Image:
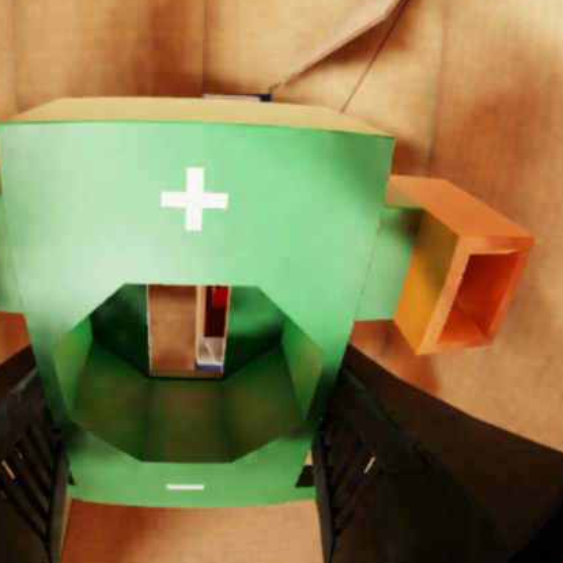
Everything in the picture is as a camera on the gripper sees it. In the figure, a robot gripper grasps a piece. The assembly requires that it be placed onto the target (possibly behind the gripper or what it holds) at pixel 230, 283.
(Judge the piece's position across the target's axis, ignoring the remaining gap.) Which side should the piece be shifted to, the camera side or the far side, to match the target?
The far side, 4.5 mm.
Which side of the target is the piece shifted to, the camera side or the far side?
The camera side, 4.5 mm.
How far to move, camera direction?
4.5 mm away from the camera.
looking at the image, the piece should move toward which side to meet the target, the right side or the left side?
the right side
